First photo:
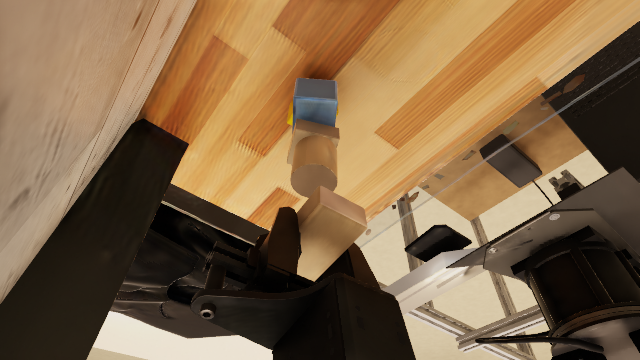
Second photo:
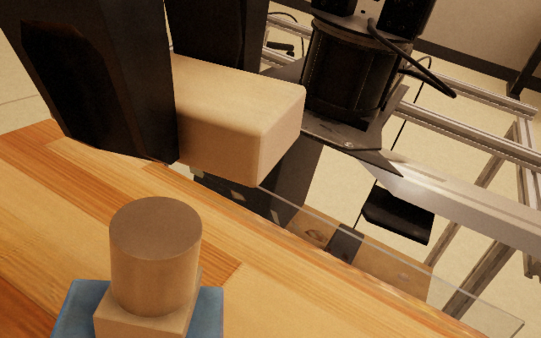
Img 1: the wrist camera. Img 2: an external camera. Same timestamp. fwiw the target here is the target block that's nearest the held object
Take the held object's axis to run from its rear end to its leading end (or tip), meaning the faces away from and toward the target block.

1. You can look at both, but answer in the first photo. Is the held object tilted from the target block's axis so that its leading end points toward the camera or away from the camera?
away
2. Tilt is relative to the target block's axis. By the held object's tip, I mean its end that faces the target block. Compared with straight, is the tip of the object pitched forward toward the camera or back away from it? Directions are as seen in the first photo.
The tip is pitched back away from the camera.
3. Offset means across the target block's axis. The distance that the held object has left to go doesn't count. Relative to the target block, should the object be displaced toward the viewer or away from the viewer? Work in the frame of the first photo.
Toward the viewer
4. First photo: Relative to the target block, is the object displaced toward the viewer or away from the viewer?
Away from the viewer
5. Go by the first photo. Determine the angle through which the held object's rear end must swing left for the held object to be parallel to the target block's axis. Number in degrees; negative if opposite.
1
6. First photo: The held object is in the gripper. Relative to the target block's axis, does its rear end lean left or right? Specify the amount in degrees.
right, 1°
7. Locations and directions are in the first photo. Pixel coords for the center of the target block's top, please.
(313, 182)
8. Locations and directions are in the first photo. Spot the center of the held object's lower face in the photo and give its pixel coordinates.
(310, 232)
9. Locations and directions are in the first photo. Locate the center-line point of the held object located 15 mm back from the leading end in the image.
(310, 253)
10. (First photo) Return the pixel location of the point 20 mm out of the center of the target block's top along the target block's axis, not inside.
(312, 206)
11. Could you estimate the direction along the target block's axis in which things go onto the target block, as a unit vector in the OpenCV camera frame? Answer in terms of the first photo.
[0.02, -0.68, 0.74]
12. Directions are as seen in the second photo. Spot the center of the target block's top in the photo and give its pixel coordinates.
(157, 224)
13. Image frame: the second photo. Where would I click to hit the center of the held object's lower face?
(177, 129)
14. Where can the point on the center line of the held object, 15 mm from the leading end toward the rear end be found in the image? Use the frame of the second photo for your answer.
(174, 76)
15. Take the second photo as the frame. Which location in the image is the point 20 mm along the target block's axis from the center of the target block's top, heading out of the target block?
(160, 175)
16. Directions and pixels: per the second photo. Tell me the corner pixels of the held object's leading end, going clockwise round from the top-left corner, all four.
(48, 120), (124, 86), (300, 137), (256, 192)
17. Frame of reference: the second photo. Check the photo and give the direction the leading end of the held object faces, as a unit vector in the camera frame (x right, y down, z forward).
[-0.09, 0.82, 0.56]
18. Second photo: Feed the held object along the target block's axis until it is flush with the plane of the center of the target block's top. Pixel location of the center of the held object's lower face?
(169, 225)
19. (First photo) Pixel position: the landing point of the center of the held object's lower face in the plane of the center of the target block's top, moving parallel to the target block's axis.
(313, 186)
